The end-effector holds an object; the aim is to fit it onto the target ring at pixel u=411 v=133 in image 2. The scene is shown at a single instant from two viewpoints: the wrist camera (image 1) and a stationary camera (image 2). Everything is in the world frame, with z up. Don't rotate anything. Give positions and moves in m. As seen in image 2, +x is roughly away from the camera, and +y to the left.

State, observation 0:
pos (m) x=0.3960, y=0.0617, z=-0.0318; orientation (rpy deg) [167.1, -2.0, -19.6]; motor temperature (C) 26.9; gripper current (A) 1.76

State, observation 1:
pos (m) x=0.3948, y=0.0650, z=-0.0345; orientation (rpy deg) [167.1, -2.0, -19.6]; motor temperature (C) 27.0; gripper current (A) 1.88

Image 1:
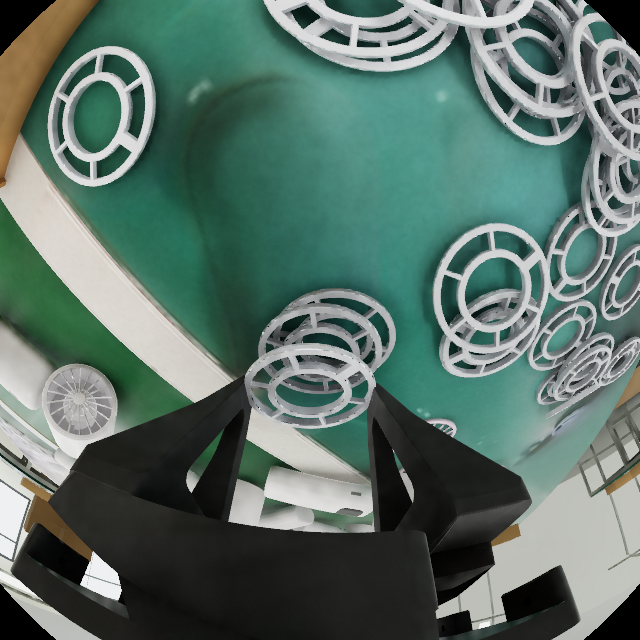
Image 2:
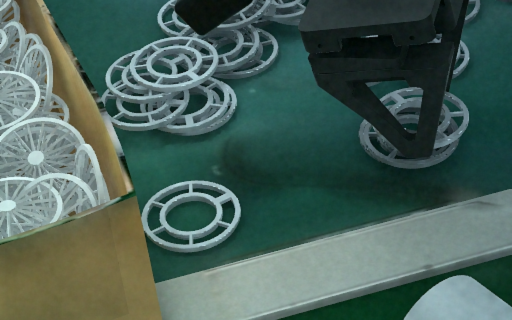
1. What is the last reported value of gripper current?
1.88 A
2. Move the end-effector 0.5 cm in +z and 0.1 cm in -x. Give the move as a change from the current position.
x=-0.0010, y=0.0000, z=0.0050
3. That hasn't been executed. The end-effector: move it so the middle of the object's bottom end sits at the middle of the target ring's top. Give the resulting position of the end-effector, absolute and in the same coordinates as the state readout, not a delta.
x=0.4003, y=0.0686, z=-0.0466
